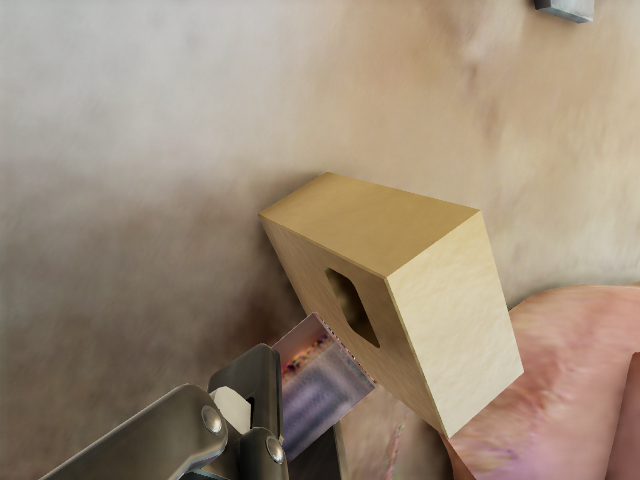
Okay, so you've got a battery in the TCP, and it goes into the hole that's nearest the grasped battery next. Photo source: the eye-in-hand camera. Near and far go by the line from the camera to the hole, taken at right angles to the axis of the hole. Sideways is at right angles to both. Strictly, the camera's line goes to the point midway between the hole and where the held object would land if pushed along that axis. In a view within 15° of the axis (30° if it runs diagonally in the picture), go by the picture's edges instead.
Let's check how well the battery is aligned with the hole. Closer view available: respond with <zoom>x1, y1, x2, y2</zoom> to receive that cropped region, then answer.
<zoom>250, 200, 490, 440</zoom>
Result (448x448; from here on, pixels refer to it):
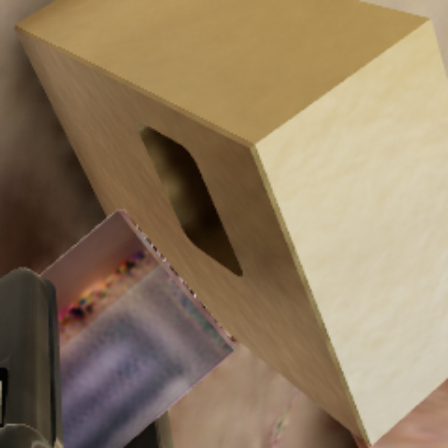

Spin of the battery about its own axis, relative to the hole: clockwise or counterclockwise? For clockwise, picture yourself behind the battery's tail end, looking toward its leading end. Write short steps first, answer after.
Across its leading end, its midline runs from [133, 223] to [220, 326]
Matched to the hole, that would run from [135, 225] to [219, 324]
So it's rolled about 3° counterclockwise
Final answer: Counterclockwise

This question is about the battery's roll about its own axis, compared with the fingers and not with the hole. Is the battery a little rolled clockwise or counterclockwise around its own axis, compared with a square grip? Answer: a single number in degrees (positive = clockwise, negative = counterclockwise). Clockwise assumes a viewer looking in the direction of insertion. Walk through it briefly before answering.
Across its leading end, its midline runs from [133, 223] to [220, 326]
Square in the fingers, that would run from [132, 221] to [223, 329]
So it's rolled about 4° clockwise
Final answer: 4

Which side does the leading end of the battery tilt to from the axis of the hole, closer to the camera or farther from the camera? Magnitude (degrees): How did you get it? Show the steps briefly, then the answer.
If it were straight, the battery would be seen about 76° from end-on
It's seen about 91° from end-on
Its tail end leans 91 - 76 = 15° farther from the camera, so its leading end points closer to the camera
Final answer: Closer, 15 degrees

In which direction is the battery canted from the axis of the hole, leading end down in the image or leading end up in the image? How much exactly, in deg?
Up, 4 degrees

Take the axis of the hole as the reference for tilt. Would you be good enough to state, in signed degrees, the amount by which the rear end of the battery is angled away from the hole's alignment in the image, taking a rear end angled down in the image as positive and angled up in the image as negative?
+4°
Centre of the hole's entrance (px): [189, 199]
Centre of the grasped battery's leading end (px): [178, 276]
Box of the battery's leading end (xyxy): [116, 200, 243, 354]
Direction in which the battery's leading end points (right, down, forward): [0.77, -0.64, 0.08]
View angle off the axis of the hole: 73 degrees
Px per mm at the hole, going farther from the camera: 1.8
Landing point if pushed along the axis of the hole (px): [223, 243]
